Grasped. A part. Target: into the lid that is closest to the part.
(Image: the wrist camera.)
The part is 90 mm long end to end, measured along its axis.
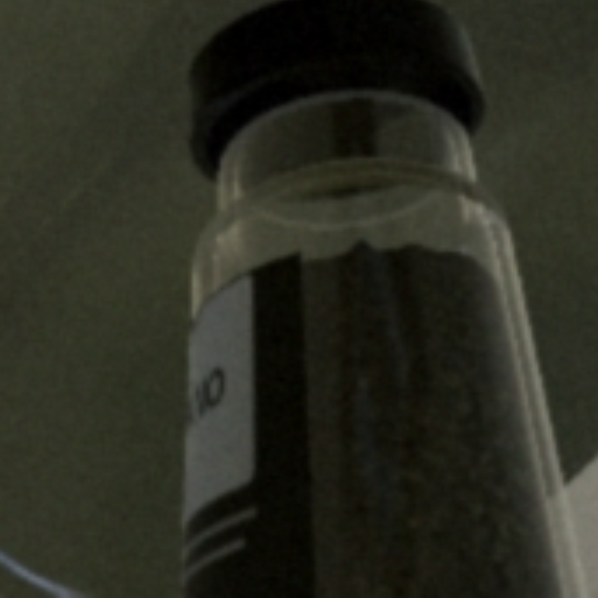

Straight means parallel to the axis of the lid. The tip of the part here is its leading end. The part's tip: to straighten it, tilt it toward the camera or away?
Toward, by 6.3°.
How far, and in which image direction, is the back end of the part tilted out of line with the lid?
3.2° to the left
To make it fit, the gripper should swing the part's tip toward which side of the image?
Left
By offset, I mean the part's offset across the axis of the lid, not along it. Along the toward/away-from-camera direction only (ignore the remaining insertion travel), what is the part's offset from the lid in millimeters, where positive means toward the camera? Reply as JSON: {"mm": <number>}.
{"mm": -2.4}
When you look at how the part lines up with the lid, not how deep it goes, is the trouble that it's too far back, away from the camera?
Yes
